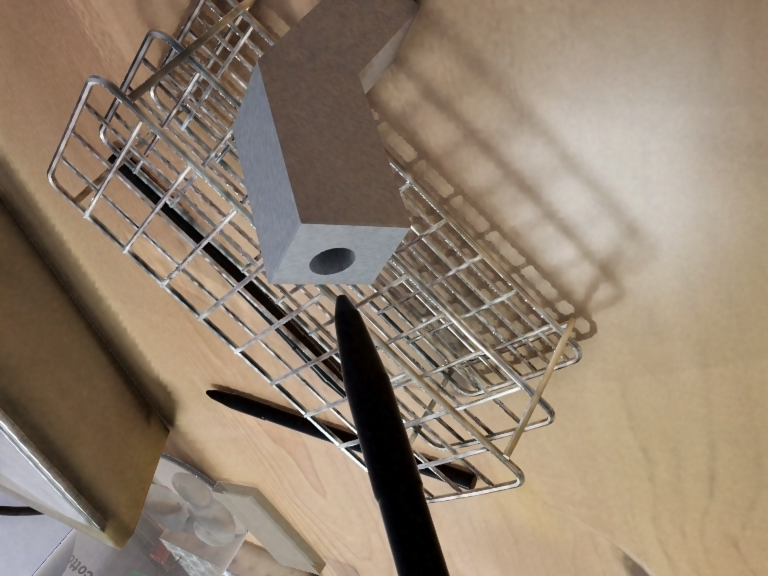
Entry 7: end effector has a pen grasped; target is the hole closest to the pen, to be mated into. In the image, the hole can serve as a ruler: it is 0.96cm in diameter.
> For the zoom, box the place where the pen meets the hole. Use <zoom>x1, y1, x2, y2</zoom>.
<zoom>200, 230, 470, 500</zoom>
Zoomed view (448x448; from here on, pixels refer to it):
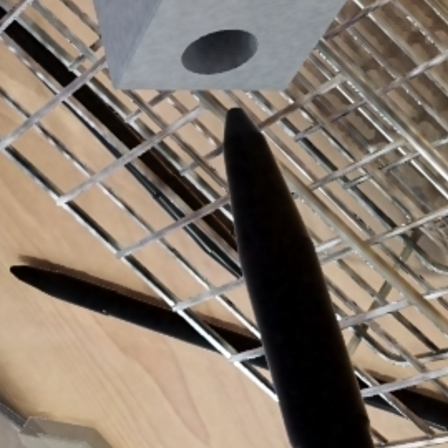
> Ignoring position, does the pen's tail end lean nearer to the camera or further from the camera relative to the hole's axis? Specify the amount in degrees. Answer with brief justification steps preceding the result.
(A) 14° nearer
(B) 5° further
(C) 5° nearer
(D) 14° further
If it were straight, the pen would be seen about 61° from end-on
It's seen about 56° from end-on
Its tail end leans 61 - 56 = 5° nearer to the camera, so its leading end points further from the camera
Answer: C
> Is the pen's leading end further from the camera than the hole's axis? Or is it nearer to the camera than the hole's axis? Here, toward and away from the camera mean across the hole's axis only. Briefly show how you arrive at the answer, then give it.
Leading end at (234, 110), hole at (219, 52)
Gap along the axis ≈ 9.7 mm
Pushed straight in, it lands at (215, 43)
Its miss has a component of 10.3 px nearer to the camera
Scale that way ≈ 4.4 px/mm
Offset = 10.3 / 4.4 = 2.3 mm
Answer: Nearer
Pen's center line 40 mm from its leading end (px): (325, 427)
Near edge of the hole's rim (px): (214, 31)
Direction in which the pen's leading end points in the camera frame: [-0.26, -0.79, 0.56]
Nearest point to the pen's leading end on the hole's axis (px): (238, 119)
